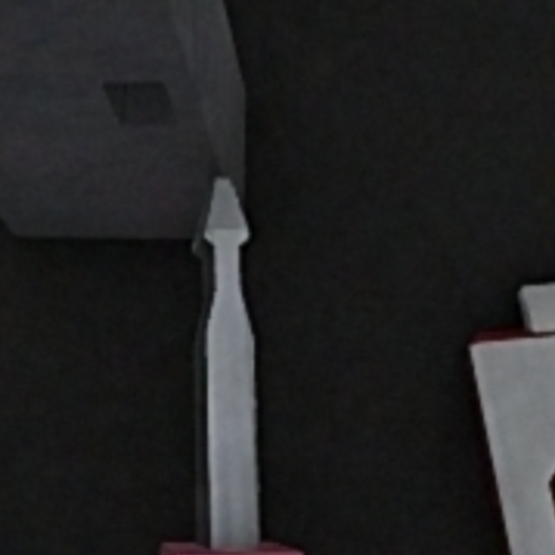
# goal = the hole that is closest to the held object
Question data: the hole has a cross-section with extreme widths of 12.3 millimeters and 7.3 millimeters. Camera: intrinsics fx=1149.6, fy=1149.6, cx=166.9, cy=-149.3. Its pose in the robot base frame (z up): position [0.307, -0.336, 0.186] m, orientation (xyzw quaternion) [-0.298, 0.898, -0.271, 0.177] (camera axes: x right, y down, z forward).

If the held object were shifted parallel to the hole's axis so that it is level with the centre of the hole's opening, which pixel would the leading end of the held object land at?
[220, 106]

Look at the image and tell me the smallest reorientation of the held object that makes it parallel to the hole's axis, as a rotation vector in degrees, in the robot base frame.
[7, 5, -2]

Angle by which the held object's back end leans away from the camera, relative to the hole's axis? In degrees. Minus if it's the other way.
8.0

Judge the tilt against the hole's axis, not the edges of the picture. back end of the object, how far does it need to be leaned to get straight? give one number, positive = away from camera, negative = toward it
-8.0°

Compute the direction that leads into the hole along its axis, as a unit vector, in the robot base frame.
[0.59, -0.80, 0.00]

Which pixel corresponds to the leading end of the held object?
[218, 183]

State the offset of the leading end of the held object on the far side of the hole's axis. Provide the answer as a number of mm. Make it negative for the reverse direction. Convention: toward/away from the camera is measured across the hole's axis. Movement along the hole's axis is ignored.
-0.8

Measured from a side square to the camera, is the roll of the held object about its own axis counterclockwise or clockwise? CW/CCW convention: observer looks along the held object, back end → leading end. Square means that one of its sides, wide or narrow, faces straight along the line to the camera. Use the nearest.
clockwise

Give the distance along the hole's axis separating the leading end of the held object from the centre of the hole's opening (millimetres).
9.4

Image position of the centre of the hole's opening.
[141, 104]

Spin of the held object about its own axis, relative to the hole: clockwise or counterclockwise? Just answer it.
clockwise

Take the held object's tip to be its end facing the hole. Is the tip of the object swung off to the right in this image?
No.
